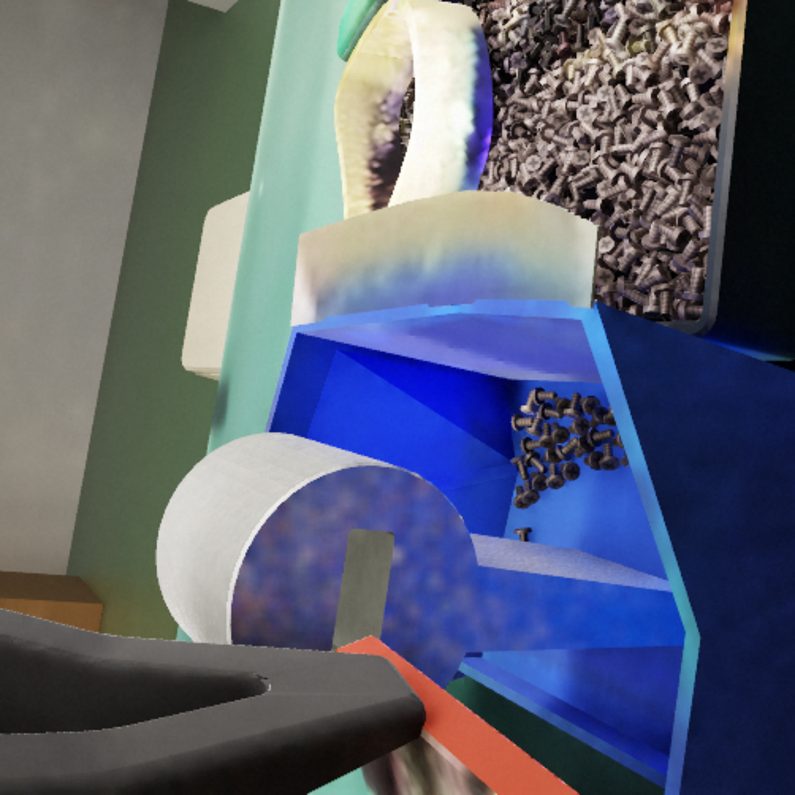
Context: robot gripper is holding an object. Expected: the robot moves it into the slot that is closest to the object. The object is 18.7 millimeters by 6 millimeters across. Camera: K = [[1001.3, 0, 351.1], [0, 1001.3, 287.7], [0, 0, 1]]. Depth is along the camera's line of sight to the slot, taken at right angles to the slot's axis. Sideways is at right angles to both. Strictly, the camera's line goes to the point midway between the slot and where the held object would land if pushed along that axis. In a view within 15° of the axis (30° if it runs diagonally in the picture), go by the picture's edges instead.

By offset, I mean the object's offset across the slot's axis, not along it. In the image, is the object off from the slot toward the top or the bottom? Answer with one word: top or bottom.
bottom
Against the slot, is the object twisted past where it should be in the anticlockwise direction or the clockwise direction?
anticlockwise
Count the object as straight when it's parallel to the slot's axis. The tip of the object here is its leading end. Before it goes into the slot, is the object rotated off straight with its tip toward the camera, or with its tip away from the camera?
It's rotated with its tip away from the camera.
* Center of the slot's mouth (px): (362, 603)
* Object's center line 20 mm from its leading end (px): (437, 777)
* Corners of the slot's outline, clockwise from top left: (349, 528), (395, 532), (374, 678), (327, 678)
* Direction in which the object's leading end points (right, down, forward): [-0.35, 0.04, 0.94]
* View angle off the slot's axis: 30°
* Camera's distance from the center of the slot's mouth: 14.2 cm
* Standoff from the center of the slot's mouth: 8.3 mm
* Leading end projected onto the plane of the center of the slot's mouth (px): (341, 688)
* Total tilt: 4°
